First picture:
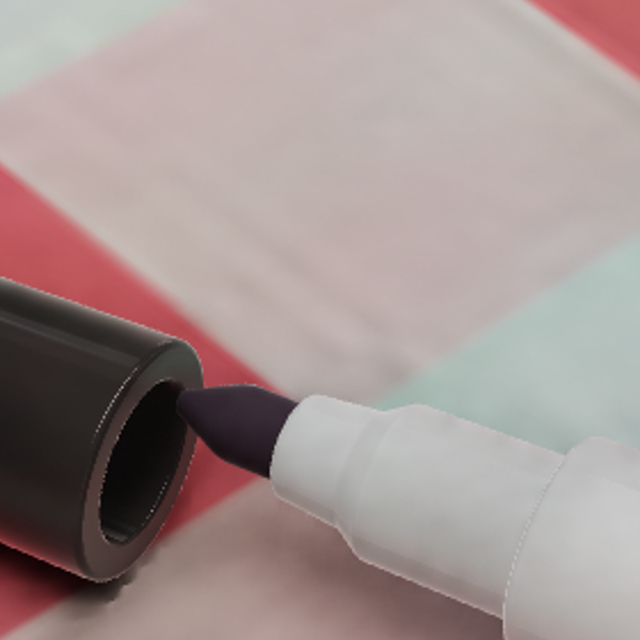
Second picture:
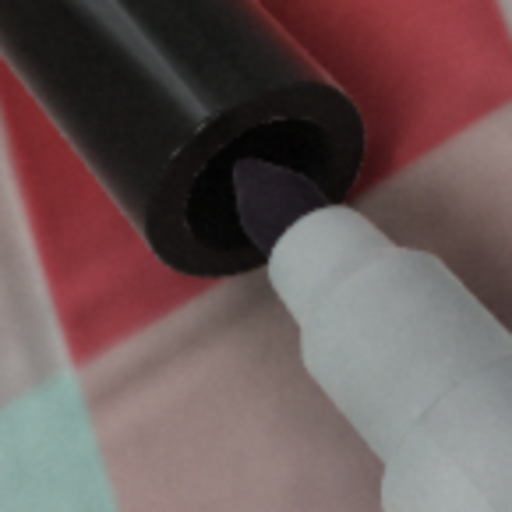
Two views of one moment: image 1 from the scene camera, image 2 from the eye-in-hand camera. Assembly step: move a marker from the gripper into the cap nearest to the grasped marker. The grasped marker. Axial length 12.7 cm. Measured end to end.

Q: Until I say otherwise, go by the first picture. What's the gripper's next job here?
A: Shift the marker 4.5 mm down in the image and 2.9 mm farther from the camera. Then guide it straight in.
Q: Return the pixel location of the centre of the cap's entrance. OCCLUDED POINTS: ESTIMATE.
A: (143, 462)
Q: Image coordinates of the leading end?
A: (179, 400)
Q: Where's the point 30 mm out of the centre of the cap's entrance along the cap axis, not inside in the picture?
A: (565, 625)
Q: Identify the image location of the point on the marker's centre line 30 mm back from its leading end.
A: (607, 566)
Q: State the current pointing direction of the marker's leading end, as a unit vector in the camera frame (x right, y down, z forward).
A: [-0.91, -0.36, 0.21]
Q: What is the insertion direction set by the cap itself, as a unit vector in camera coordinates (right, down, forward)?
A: [-0.91, -0.35, 0.22]
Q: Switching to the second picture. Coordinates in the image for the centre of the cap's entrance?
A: (261, 185)
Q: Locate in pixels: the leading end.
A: (242, 165)
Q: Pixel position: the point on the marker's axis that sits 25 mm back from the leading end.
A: (469, 423)
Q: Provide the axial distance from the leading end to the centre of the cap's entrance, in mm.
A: 1.9 mm
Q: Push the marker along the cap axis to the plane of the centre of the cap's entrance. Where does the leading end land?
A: (226, 147)
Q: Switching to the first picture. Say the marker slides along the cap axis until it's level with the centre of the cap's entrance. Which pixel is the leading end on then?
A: (153, 390)
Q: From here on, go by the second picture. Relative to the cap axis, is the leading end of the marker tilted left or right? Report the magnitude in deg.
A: Left, 1 degree
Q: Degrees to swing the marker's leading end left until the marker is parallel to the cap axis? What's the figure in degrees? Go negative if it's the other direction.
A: -1
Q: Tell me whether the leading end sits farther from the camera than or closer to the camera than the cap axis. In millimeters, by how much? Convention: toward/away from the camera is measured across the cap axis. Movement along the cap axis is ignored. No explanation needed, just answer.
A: Closer, 5.4 mm
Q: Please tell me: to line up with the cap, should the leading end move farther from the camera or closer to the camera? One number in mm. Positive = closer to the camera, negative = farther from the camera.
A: -5.4
